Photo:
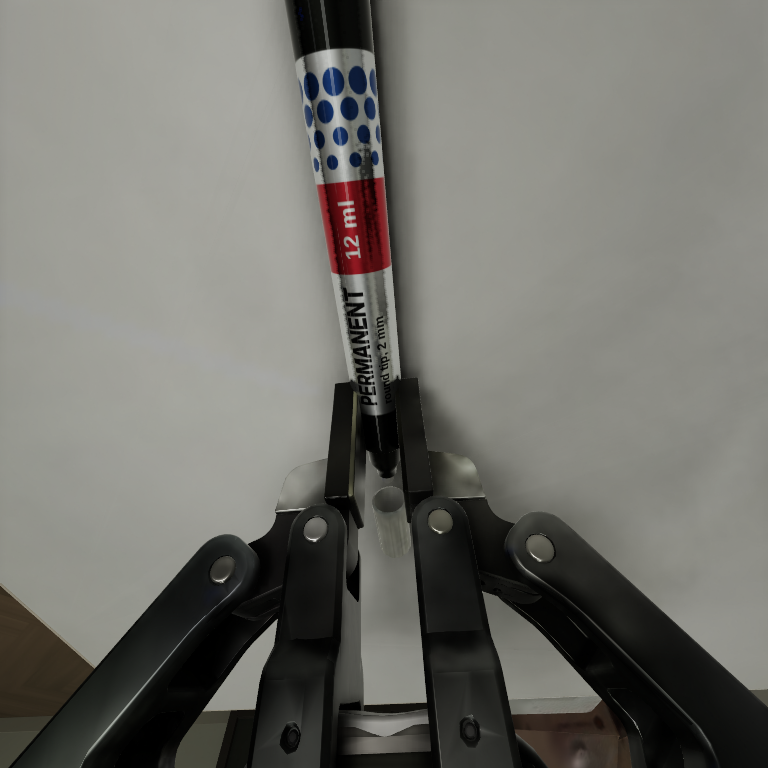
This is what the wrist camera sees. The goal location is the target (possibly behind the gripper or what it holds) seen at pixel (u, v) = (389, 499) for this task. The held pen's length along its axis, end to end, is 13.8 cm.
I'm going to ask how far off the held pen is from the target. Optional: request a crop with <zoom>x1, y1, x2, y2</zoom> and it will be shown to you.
<zoom>320, 430, 440, 550</zoom>
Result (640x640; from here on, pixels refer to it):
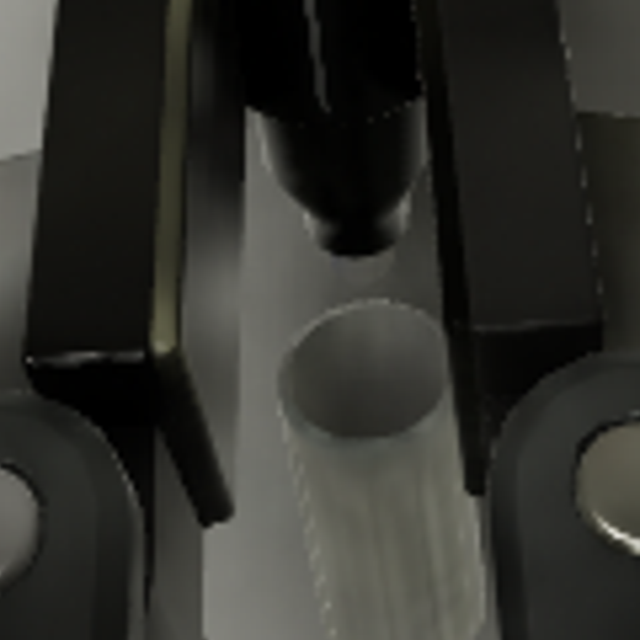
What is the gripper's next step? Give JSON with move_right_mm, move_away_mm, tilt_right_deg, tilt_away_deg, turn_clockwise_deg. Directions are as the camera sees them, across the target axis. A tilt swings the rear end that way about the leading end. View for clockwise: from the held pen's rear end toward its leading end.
{"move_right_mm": -0.7, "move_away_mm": 0.3, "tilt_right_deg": -1, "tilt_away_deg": 0, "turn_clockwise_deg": 0}
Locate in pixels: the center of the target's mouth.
(368, 370)
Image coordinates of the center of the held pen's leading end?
(365, 284)
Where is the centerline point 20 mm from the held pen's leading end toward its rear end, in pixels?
(337, 60)
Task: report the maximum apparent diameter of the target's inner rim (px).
164 px
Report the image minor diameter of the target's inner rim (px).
130 px
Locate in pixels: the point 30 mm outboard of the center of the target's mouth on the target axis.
(319, 46)
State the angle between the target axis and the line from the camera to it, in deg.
40°
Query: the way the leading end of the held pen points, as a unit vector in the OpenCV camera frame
[0.10, 0.85, 0.52]
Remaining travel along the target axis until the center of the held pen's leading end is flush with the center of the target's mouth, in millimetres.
9.0 mm
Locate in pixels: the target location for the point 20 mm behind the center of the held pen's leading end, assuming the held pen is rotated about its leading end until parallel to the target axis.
(332, 60)
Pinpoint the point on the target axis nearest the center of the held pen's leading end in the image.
(355, 282)
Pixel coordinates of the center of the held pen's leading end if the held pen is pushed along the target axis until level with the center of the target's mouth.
(378, 373)
